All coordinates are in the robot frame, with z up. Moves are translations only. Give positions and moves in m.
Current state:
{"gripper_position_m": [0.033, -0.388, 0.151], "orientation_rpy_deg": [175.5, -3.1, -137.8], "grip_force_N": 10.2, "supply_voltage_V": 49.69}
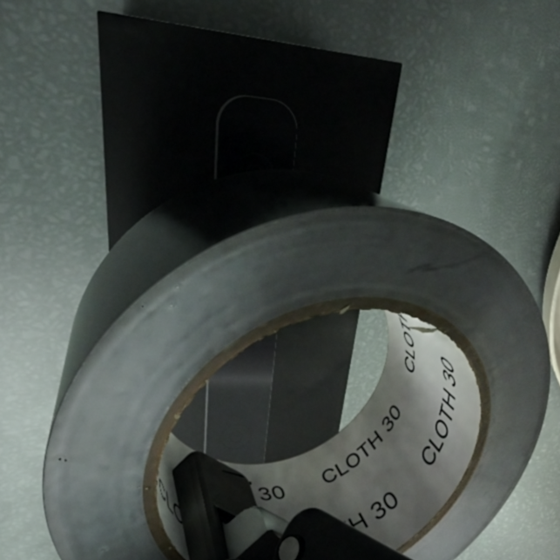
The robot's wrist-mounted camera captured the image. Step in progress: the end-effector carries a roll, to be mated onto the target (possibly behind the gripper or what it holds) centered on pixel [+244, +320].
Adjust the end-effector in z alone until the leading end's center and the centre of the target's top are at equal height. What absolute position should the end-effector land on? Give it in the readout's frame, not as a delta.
[0.033, -0.388, 0.098]
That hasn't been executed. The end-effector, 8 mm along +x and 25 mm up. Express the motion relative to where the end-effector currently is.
[0.008, 0.000, 0.025]
